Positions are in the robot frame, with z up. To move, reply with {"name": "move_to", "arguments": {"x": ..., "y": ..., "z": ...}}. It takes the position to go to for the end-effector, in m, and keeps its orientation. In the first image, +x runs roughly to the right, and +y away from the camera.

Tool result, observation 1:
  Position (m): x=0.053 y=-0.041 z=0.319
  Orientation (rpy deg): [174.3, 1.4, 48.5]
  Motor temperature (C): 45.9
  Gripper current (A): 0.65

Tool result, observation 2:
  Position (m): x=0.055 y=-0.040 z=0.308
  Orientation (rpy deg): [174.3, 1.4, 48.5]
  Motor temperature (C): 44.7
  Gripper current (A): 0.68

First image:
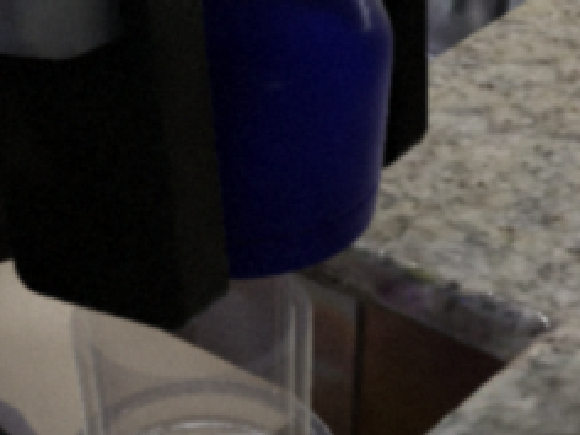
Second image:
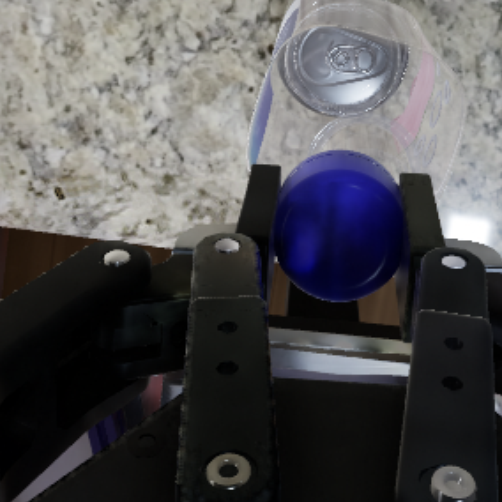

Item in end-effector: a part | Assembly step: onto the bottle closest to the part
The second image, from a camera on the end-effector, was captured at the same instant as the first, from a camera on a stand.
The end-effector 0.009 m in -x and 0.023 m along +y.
{"name": "move_to", "arguments": {"x": 0.046, "y": -0.017, "z": 0.308}}
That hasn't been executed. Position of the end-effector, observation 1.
x=0.053 y=-0.041 z=0.319
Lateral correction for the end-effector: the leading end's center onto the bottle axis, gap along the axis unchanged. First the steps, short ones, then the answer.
Now at x=0.055 y=-0.040 z=0.308
Move by x=-0.004 y=-0.006 z=0.000
x: 0.055 - 0.004 = 0.051
y: -0.040 - 0.006 = -0.046
z: 0.308 + 0.000 = 0.308
So: {"name": "move_to", "arguments": {"x": 0.051, "y": -0.046, "z": 0.308}}
